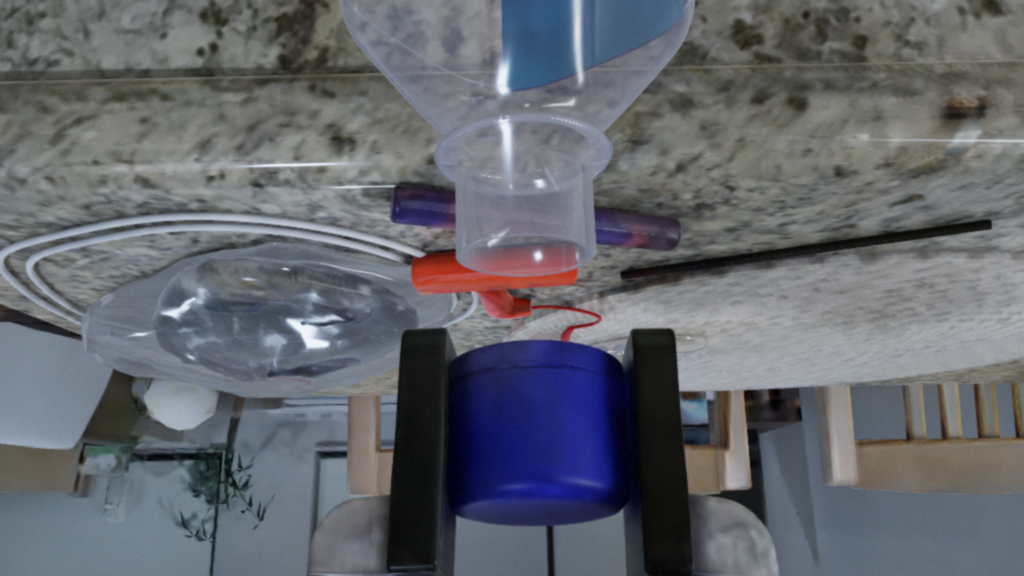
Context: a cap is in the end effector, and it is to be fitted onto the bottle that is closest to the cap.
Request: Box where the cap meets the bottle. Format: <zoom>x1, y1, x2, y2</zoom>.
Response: <zoom>330, 110, 780, 560</zoom>
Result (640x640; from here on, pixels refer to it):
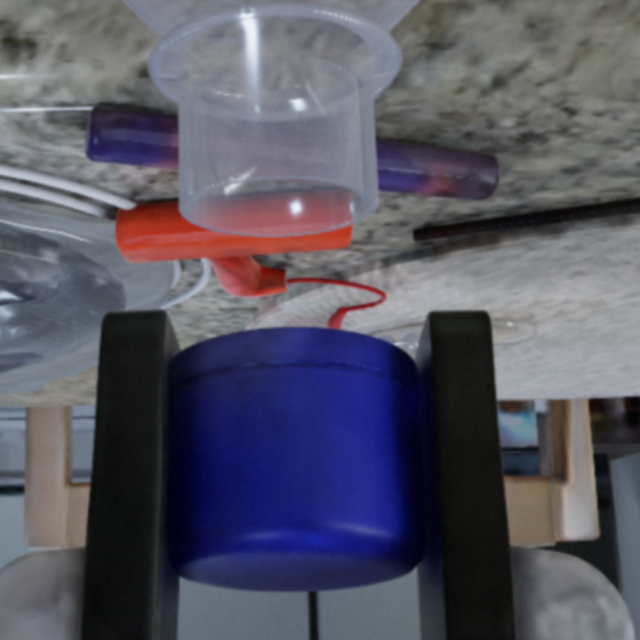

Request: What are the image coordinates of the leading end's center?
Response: [289, 374]

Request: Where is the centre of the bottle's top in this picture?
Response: [278, 208]

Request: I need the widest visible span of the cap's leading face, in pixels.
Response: 254

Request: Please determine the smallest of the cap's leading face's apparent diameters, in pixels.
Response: 90

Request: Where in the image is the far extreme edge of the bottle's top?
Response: [279, 238]

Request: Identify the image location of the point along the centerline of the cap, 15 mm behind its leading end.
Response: [292, 498]

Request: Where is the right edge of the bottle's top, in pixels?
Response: [379, 206]

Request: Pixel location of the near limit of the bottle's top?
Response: [277, 173]

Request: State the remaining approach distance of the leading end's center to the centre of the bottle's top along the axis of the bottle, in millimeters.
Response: 21.1 mm

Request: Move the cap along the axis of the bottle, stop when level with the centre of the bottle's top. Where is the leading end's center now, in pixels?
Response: [285, 209]

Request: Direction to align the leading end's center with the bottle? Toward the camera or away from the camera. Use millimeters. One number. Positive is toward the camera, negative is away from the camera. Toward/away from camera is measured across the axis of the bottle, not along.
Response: 0.5

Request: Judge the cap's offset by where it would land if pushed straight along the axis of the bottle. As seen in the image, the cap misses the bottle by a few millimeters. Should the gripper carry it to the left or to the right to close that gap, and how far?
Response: To the left, 0.9 mm

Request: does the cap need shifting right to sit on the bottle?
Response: no

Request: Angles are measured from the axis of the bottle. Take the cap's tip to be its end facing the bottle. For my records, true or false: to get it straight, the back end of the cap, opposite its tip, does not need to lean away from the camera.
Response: False

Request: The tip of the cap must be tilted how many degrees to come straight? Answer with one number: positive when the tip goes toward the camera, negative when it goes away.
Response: +10.7°
